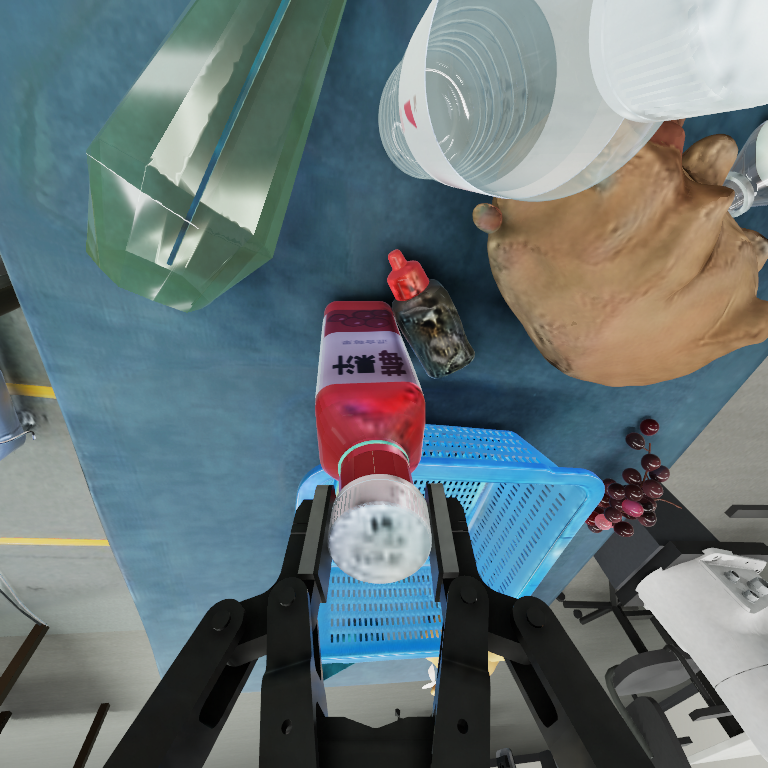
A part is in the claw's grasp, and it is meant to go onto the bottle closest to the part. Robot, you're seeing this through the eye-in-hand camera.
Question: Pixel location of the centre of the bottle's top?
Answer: [377, 499]

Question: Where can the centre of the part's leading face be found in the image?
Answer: [380, 514]

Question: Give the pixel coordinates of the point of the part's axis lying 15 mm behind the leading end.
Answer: [379, 542]

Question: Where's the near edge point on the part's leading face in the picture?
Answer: [376, 474]

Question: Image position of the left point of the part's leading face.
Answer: [332, 518]

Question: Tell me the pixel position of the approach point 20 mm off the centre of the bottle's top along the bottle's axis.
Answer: [382, 541]

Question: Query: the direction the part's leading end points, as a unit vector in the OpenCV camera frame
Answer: [0.00, -0.34, 0.94]

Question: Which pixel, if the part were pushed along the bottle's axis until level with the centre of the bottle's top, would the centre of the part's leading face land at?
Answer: [377, 496]

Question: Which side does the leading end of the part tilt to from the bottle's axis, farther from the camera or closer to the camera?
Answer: farther

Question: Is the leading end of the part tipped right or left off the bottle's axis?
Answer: right

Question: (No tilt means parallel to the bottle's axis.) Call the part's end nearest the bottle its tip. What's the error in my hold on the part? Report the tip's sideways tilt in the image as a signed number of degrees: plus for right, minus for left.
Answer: 5°
